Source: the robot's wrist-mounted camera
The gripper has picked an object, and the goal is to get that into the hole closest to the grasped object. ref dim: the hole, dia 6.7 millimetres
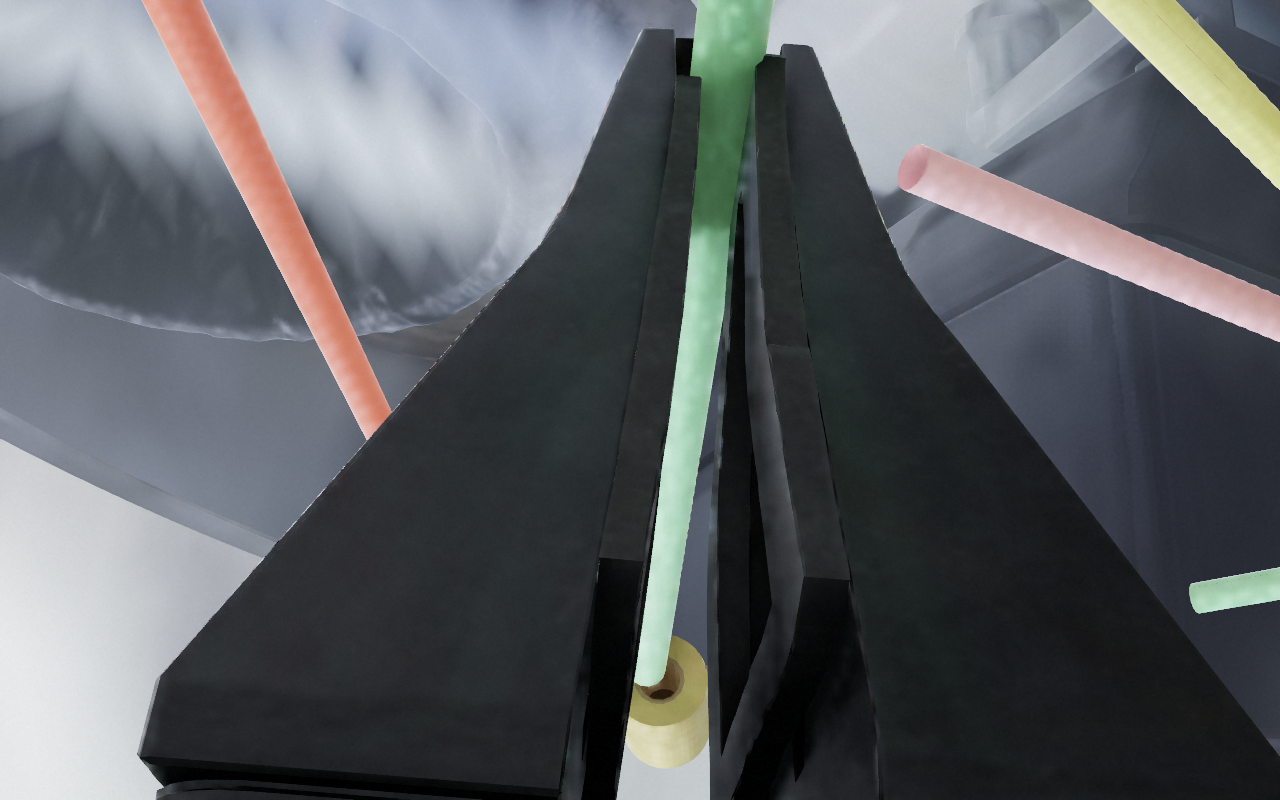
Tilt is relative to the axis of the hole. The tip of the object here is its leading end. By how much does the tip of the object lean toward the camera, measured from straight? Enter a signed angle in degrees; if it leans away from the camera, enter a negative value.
4°
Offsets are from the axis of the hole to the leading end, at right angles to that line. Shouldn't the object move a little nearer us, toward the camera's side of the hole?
Yes
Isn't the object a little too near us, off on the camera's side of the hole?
No
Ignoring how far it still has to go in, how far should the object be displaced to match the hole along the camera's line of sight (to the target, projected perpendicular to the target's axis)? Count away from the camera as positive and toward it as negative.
-0.6 mm
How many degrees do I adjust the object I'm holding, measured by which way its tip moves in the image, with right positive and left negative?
7°
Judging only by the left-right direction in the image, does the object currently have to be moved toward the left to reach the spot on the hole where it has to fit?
No
